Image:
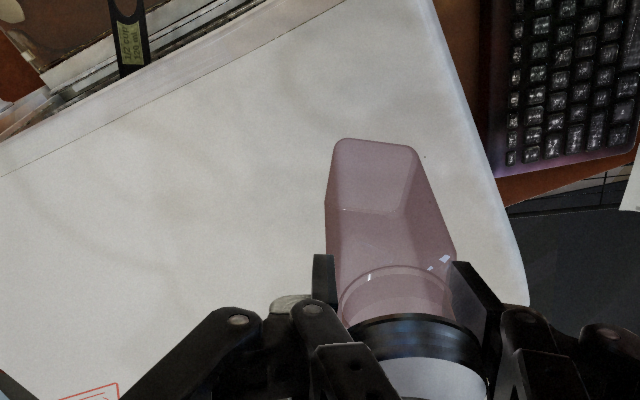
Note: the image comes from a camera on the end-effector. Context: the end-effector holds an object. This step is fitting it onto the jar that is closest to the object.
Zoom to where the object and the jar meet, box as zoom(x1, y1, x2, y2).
zoom(280, 160, 520, 400)
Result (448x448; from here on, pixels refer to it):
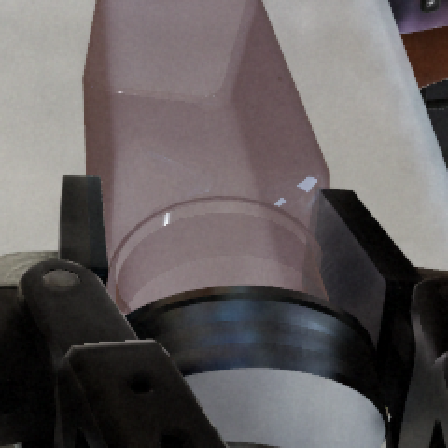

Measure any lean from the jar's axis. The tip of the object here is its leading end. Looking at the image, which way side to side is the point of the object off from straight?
Right

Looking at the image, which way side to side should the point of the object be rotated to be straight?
Left

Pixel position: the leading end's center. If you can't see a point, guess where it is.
[230, 367]

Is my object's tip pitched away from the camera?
No.

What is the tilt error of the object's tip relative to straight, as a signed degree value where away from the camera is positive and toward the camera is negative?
-10°

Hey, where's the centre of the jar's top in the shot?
[226, 335]

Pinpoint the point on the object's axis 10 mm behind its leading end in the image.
[236, 428]

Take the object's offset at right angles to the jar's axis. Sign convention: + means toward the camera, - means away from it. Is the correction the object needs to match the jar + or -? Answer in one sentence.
The correction is -.

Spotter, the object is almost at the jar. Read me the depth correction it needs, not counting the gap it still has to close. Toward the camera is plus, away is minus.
-7.8 mm

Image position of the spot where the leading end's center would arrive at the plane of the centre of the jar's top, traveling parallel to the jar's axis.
[220, 304]

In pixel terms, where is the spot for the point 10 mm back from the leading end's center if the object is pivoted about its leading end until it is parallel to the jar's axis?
[238, 422]

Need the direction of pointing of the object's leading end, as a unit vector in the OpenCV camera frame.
[0.03, -0.67, 0.74]

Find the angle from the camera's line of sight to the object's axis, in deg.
60 degrees
